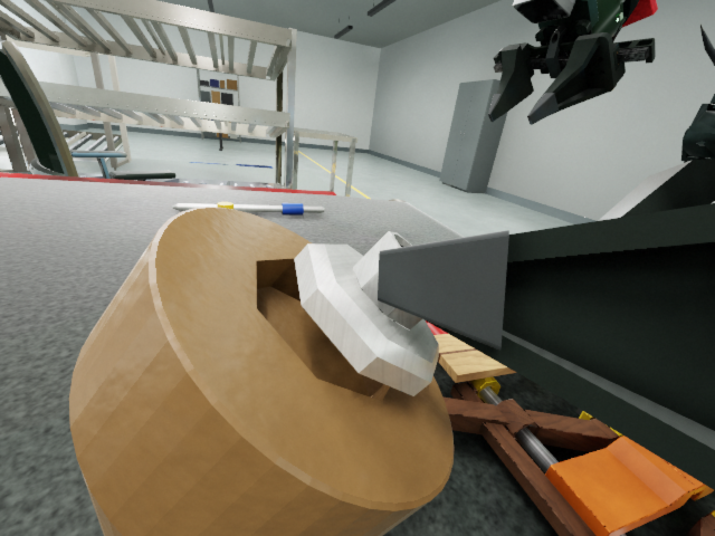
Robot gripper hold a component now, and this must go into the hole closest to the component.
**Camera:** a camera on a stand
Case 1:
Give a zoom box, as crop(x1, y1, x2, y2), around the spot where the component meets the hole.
crop(170, 196, 510, 536)
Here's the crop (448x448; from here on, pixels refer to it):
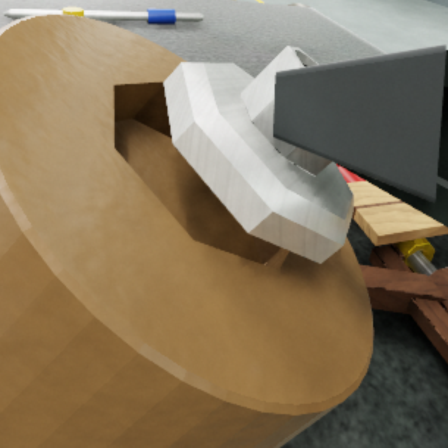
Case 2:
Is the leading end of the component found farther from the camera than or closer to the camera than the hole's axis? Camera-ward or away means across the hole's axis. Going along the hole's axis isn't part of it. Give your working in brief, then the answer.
Leading end at [252, 159], hole at [212, 161]
Gap along the axis ≈ 8.1 mm
Pushed straight in, it lands at [228, 184]
Its miss has a component of 4.4 px closer to the camera
Scale that way ≈ 1.96 px/mm
Offset = 4.4 / 1.96 = 2.2 mm
=> closer
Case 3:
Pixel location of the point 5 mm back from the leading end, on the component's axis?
[268, 144]
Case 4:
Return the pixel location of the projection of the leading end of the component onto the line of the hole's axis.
[235, 137]
